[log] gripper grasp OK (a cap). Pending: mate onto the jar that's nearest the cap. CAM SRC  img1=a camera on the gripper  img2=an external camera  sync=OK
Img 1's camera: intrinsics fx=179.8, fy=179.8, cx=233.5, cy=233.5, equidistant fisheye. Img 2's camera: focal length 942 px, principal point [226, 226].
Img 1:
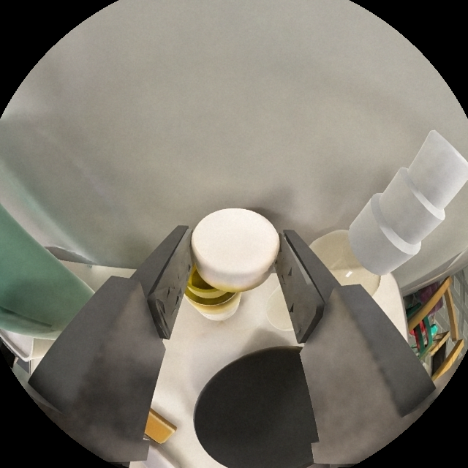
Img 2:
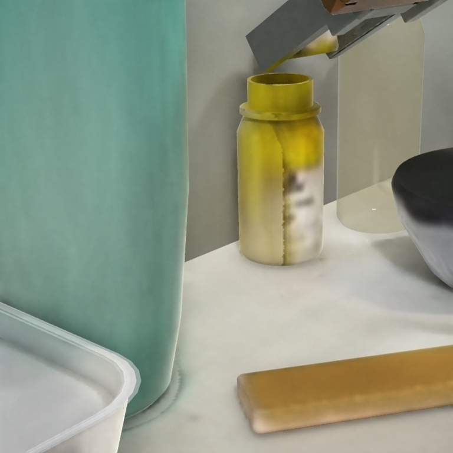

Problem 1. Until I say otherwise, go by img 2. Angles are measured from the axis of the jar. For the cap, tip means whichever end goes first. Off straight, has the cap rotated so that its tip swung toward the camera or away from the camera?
Toward the camera
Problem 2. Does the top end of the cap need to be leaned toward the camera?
Yes
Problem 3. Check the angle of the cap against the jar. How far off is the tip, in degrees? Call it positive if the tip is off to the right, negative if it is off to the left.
+8.4°
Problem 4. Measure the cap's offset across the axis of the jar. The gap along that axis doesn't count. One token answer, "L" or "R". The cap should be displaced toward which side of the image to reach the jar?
L
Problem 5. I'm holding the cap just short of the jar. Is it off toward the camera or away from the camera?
It's off away from the camera.
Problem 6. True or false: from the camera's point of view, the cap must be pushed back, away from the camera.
False
